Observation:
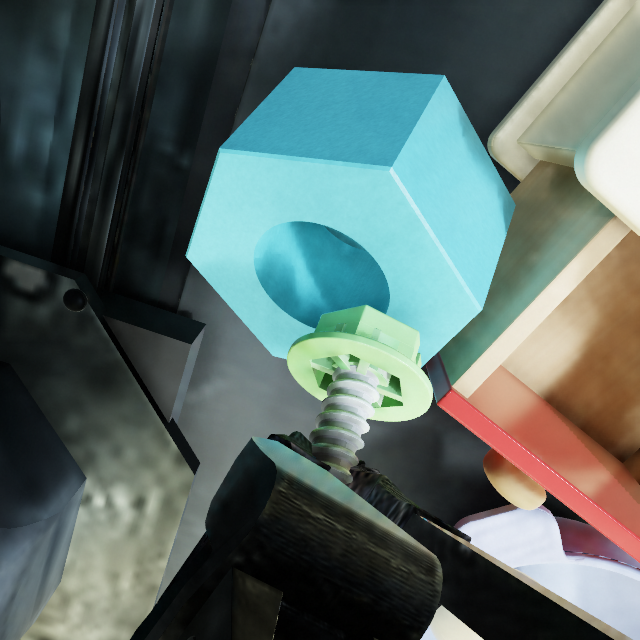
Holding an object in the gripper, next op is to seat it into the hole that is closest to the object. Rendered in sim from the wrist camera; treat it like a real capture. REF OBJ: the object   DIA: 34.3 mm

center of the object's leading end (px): [372, 338]
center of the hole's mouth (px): [319, 281]
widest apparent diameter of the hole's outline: 147 px
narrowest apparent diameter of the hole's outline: 98 px
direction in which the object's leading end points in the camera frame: [0.33, -0.79, 0.53]
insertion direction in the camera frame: [0.38, -0.68, 0.62]
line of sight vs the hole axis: 48 degrees
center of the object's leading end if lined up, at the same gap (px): [302, 310]
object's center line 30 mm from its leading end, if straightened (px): [325, 439]
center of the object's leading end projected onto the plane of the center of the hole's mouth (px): [386, 307]
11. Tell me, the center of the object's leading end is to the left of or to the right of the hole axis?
right
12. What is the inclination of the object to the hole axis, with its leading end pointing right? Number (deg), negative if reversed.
-5
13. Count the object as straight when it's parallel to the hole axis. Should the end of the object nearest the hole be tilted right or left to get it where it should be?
right
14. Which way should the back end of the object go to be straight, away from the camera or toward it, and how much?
Toward the camera, 7 degrees.
